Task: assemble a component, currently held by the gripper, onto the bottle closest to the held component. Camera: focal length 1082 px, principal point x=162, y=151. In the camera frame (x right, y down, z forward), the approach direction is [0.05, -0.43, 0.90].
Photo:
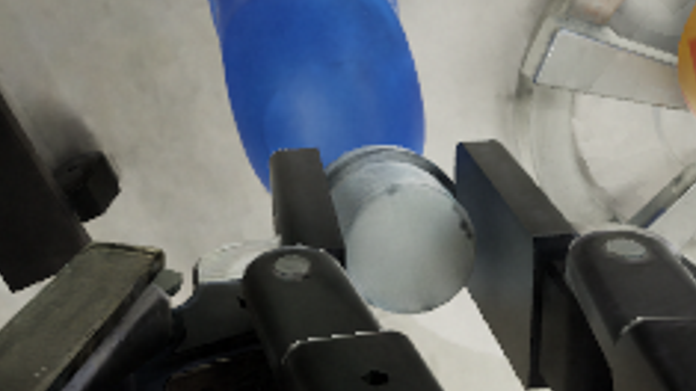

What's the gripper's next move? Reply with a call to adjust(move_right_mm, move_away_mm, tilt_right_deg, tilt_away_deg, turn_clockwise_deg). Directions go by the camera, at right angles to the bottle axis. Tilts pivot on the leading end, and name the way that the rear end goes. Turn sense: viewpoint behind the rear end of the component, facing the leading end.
adjust(-4.0, 5.7, -7, 19, 0)

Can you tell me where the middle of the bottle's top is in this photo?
x=338, y=156

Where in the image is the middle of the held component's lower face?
x=378, y=221

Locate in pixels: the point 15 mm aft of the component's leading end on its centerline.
x=397, y=238

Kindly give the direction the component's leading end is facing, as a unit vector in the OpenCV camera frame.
[0.01, -0.10, 0.99]

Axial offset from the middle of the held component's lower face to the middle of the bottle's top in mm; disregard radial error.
37.6 mm

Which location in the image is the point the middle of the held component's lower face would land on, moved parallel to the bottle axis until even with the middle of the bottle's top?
x=353, y=126
